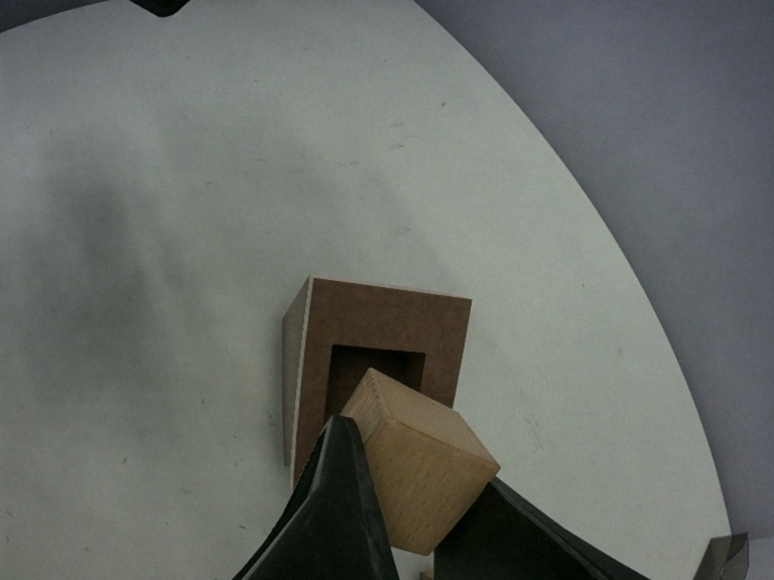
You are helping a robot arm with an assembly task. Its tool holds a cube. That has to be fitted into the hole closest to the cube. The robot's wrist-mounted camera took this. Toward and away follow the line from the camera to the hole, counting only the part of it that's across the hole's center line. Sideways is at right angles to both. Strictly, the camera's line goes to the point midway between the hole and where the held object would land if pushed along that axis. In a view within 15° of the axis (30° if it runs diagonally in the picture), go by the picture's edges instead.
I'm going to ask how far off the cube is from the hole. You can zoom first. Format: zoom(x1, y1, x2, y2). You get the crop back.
zoom(270, 290, 500, 520)
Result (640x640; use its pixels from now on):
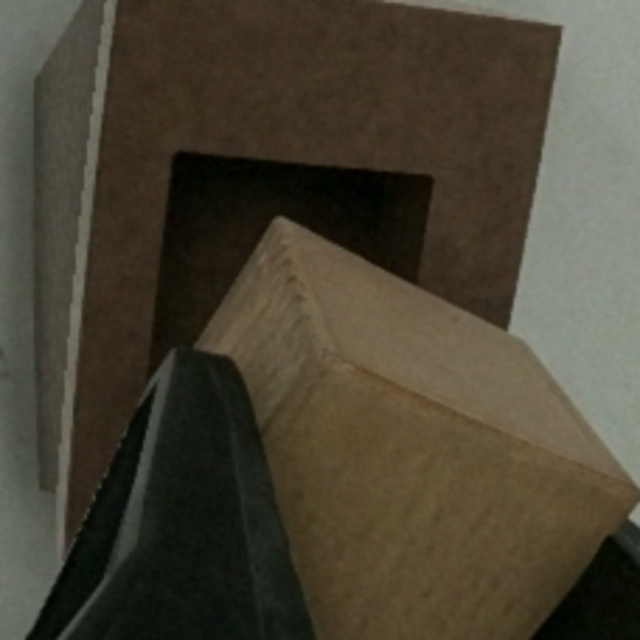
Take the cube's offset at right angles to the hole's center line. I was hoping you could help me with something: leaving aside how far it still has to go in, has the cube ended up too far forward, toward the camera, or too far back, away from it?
back
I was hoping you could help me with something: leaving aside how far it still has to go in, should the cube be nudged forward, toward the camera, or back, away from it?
forward
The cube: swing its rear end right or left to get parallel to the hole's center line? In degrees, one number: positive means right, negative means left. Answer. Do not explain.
6
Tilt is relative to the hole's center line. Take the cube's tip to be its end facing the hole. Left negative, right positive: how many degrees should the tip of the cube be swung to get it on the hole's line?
-6°
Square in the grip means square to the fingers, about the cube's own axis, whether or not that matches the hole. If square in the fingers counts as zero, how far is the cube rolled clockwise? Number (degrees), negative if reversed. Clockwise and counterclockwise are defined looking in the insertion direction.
8
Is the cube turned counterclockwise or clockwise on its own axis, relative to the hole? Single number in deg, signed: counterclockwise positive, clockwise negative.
-23
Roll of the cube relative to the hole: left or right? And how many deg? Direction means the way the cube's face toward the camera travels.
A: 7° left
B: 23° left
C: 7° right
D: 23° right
D
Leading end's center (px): (329, 399)
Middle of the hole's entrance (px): (289, 290)
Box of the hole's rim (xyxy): [144, 150, 435, 409]
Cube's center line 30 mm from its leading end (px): (388, 580)
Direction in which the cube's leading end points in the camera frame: [-0.15, -0.12, 0.98]
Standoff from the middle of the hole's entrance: 22.9 mm
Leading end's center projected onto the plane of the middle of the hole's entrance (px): (284, 317)
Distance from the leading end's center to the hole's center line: 3.7 mm
